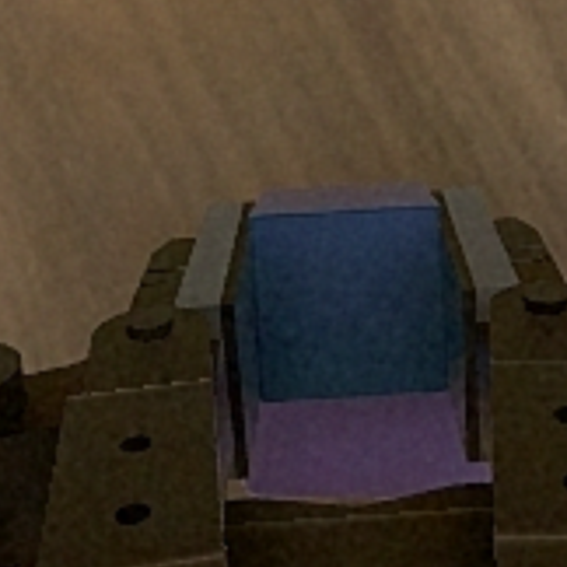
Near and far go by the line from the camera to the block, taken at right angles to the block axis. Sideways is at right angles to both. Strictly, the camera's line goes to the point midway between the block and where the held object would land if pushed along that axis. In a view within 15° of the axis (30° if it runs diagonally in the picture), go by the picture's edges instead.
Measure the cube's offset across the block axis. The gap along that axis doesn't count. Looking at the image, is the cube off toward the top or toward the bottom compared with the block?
It's off toward the top of the image.
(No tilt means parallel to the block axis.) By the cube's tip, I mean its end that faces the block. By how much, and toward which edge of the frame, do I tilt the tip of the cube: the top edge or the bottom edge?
12° toward the bottom edge
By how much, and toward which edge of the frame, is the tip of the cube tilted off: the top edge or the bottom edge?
12° toward the top edge
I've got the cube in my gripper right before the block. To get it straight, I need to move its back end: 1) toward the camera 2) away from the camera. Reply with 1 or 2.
2
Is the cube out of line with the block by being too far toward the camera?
No
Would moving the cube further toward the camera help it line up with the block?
Yes
